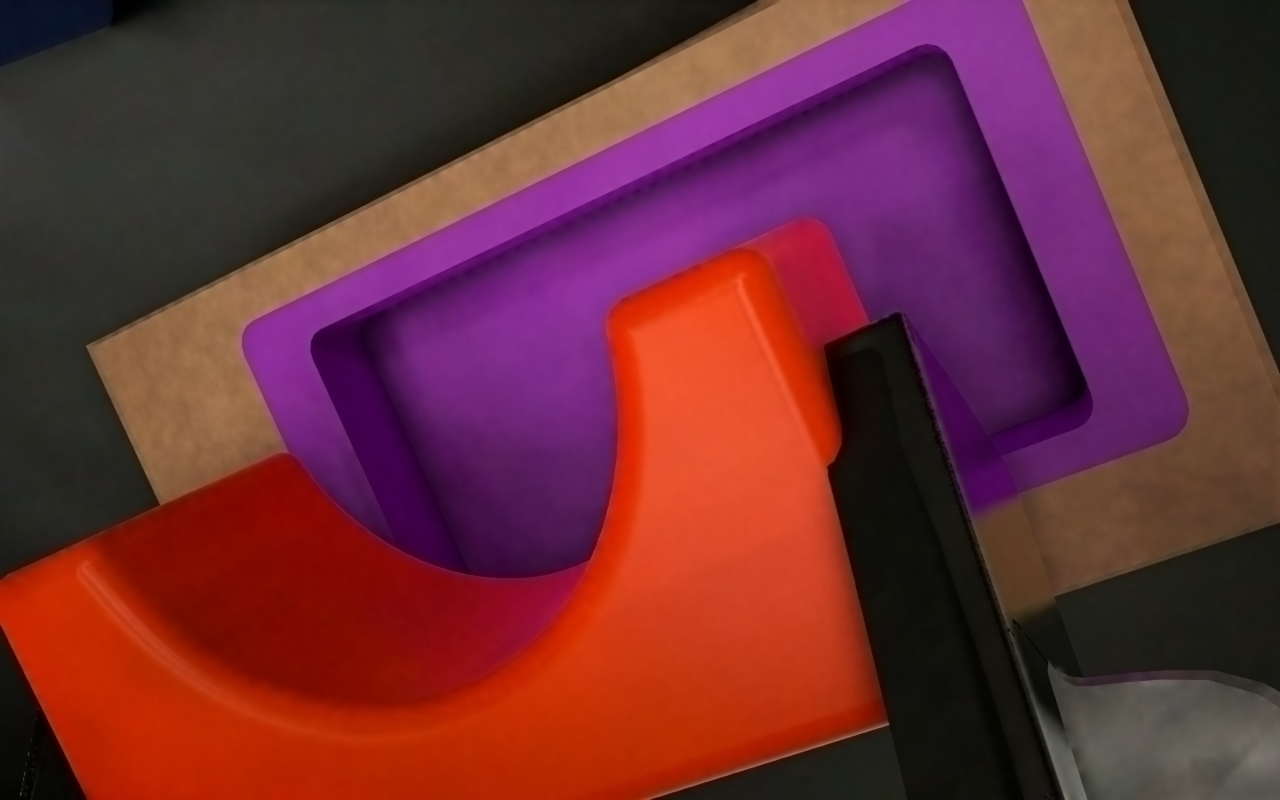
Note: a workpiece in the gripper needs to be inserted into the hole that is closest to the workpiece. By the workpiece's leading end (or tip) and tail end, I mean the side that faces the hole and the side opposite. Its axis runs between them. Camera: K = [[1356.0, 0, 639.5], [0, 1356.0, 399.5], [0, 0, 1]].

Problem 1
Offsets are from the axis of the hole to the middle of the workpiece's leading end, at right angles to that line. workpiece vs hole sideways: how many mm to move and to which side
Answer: 6.1 mm, right

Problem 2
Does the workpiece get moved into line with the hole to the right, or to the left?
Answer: right

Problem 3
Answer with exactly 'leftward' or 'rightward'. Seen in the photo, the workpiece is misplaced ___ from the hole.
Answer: leftward

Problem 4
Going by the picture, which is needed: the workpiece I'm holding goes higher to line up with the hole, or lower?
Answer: higher

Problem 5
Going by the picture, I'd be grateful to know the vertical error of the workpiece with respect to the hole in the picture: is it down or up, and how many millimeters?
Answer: Down, 10.1 mm
